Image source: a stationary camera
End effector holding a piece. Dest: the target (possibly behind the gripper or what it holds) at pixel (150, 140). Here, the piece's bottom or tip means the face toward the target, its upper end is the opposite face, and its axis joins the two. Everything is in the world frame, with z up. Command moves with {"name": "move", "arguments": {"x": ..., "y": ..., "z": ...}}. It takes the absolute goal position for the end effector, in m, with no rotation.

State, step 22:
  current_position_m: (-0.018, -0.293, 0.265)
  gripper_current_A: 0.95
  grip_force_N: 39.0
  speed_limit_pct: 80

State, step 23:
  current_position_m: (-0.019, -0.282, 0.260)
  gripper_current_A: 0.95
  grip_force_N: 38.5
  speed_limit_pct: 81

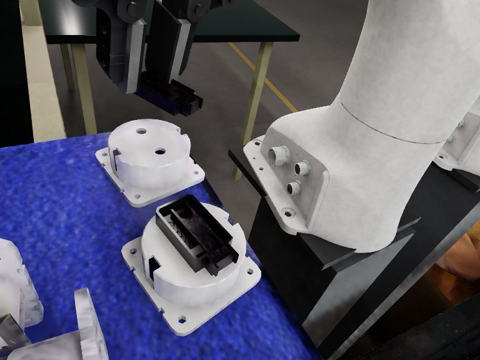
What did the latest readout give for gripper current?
0.95 A

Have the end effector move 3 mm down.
{"name": "move", "arguments": {"x": -0.019, "y": -0.282, "z": 0.257}}
